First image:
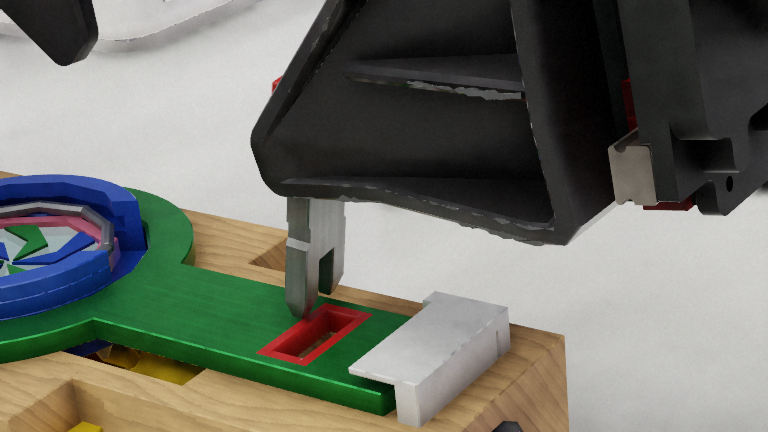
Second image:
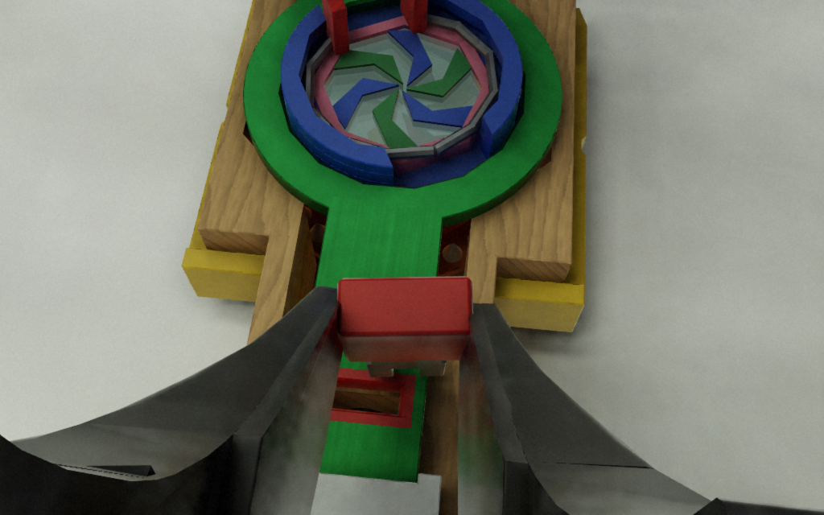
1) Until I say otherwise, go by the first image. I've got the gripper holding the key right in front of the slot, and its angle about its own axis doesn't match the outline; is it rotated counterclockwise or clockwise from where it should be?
It's rotated 6.7° counterclockwise from where it should be.

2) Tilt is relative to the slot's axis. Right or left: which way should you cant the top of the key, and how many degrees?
Left, 7.3 degrees

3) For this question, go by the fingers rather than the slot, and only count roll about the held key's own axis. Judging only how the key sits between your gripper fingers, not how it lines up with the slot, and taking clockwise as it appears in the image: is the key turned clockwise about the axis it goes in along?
No

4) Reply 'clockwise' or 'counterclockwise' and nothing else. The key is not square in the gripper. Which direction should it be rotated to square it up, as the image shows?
clockwise

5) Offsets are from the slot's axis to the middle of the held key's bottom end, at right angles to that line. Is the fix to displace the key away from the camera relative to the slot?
No

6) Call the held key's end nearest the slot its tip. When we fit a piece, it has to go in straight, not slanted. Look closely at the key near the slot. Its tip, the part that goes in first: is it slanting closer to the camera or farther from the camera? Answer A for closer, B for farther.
B

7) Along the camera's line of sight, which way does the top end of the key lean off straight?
Toward the camera

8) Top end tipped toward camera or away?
toward
